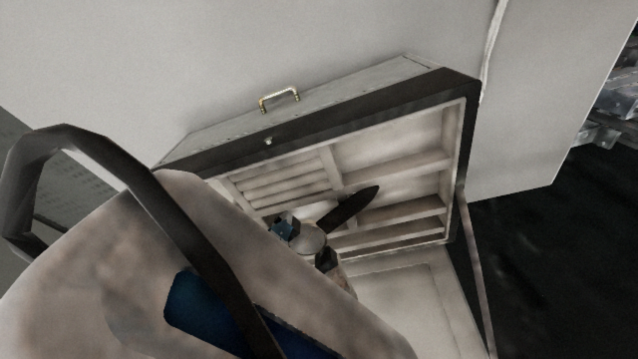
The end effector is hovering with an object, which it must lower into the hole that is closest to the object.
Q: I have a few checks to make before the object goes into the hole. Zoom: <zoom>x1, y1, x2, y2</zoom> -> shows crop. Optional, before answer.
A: <zoom>210, 140, 380, 310</zoom>
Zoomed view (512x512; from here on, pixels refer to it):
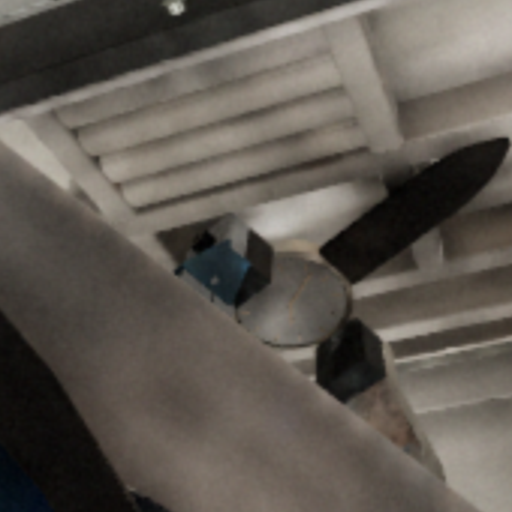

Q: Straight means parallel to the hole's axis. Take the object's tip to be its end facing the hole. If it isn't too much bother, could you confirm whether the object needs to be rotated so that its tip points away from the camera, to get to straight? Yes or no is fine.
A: No

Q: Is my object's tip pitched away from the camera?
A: Yes.

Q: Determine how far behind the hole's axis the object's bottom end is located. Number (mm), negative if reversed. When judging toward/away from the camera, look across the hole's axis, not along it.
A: 1
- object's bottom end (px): x=291, y=285
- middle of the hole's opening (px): x=290, y=252
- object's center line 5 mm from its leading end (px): x=290, y=297
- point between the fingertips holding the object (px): x=295, y=294
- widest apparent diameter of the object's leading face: 118 px
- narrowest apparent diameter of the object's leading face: 93 px
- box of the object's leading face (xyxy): [231, 236, 349, 330]
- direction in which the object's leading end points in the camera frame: [-0.05, -0.41, 0.91]
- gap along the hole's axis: 11 mm
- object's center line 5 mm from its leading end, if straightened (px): x=290, y=300
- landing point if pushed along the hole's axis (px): x=291, y=254
